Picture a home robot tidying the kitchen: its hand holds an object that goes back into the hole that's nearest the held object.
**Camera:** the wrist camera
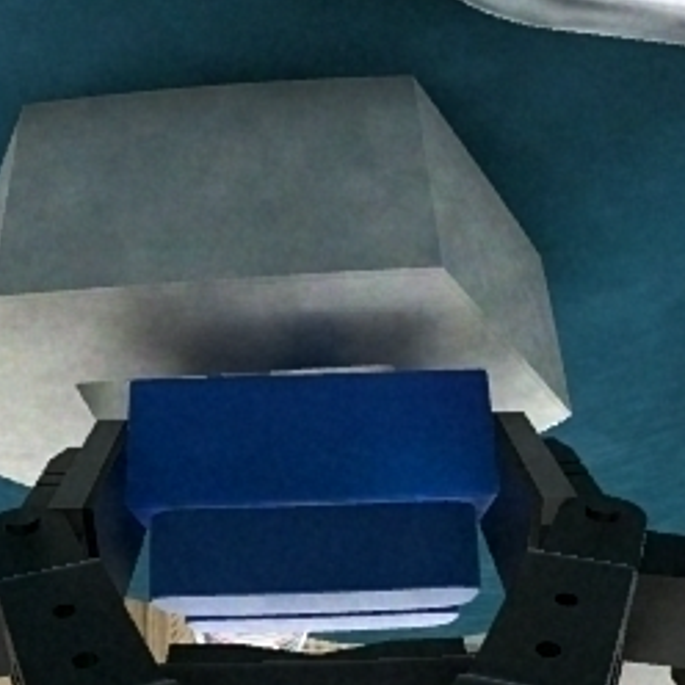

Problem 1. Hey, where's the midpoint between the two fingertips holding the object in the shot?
(311, 471)
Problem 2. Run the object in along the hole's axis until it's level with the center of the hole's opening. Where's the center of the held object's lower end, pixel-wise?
(309, 387)
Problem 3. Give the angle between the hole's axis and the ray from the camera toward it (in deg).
67
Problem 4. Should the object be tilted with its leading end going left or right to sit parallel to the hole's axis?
left
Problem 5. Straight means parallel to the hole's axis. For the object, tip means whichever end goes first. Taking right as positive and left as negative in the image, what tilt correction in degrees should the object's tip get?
-2°
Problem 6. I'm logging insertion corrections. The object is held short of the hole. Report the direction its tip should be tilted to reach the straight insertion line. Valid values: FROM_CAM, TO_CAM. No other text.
FROM_CAM
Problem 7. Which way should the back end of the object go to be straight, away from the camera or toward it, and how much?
Toward the camera, 4 degrees.
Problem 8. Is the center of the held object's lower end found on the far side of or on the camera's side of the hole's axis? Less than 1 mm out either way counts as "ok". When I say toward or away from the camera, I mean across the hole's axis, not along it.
camera's side
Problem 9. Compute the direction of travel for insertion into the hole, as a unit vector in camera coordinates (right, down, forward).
[-0.07, -0.90, 0.43]
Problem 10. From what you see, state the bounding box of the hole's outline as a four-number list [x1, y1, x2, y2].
[73, 363, 394, 491]
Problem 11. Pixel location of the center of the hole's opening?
(247, 437)
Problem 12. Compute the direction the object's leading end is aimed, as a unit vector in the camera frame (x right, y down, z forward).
[-0.04, -0.93, 0.36]
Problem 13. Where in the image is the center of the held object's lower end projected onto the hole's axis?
(248, 476)
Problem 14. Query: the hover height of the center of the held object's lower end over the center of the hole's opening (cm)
0.94
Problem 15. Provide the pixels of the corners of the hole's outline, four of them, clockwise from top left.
(73, 383), (394, 363), (380, 477), (139, 491)
